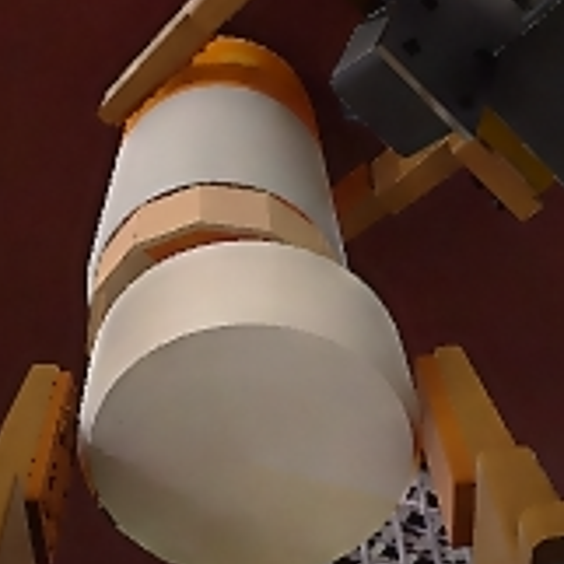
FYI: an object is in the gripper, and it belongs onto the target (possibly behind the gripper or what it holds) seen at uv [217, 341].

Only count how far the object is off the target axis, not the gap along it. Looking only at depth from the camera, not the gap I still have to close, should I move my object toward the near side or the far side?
Toward the far side.

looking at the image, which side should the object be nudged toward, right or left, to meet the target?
left
